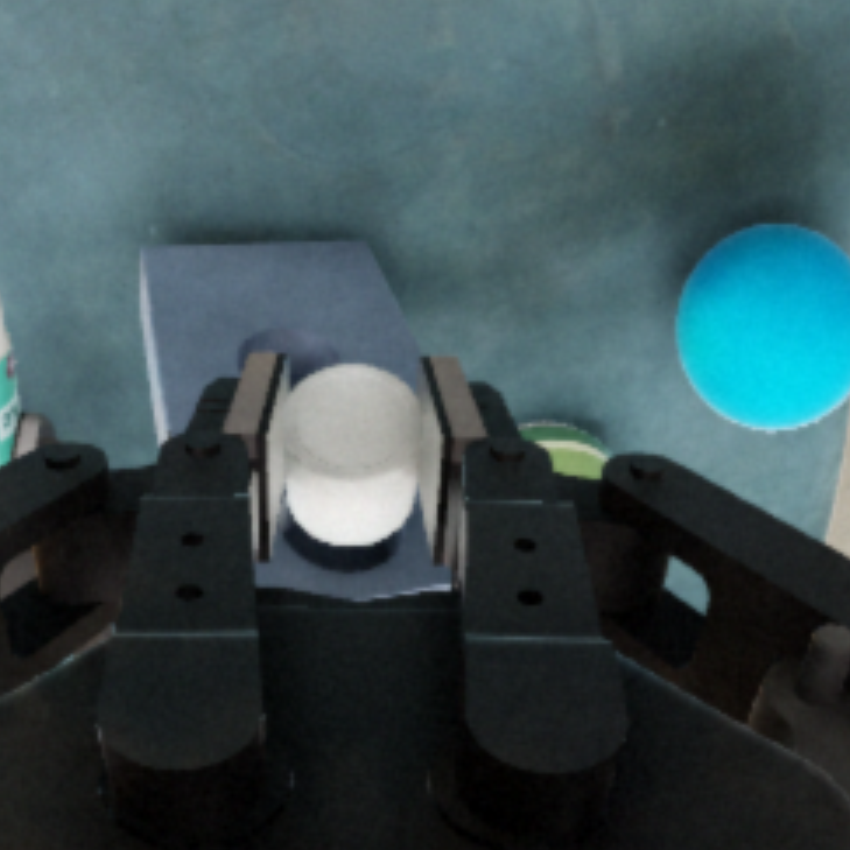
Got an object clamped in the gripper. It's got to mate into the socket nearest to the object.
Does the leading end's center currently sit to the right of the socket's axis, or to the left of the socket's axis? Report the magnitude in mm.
0 mm
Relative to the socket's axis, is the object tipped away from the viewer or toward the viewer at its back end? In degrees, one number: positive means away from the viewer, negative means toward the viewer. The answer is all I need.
-12
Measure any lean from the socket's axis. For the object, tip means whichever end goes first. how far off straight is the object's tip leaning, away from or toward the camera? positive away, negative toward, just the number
+12°
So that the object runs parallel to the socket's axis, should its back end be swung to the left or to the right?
right
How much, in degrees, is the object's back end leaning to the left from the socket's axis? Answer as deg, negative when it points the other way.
6
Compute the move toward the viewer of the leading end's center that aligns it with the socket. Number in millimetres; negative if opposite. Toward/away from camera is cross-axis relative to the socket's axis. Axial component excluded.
1
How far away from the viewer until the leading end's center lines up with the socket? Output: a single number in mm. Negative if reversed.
-1
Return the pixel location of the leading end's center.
(350, 489)
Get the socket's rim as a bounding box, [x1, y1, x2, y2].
[278, 473, 404, 572]
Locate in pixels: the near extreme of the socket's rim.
(330, 570)
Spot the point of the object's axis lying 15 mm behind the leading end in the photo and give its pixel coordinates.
(351, 449)
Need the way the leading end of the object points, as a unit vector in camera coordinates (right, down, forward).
[0.01, 0.72, 0.69]
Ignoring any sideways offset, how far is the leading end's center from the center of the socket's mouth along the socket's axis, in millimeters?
9 mm
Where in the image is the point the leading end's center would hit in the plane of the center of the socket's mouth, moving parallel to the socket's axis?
(343, 518)
